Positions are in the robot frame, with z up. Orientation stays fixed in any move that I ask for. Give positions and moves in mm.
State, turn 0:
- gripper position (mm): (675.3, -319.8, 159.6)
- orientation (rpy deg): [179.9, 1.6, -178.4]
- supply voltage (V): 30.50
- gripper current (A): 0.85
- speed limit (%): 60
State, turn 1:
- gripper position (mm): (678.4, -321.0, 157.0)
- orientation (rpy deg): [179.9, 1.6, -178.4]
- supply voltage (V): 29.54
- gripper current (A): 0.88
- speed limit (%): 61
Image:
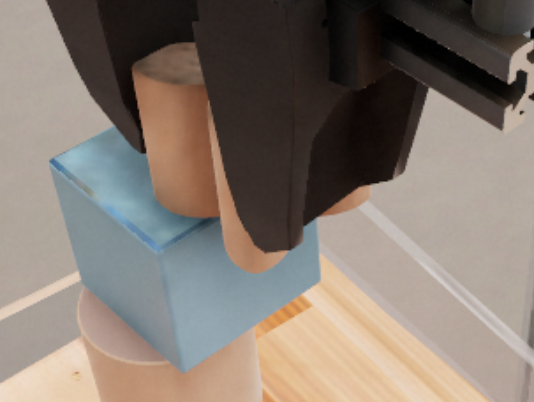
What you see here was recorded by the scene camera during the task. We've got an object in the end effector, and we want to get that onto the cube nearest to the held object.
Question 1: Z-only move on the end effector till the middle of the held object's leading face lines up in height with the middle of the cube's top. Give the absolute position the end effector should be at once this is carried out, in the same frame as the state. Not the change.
(678.4, -321.0, 156.4)
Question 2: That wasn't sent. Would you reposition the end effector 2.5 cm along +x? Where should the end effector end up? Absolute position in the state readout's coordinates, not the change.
(703.4, -321.0, 157.0)
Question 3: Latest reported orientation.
[179.9, 1.6, -178.4]
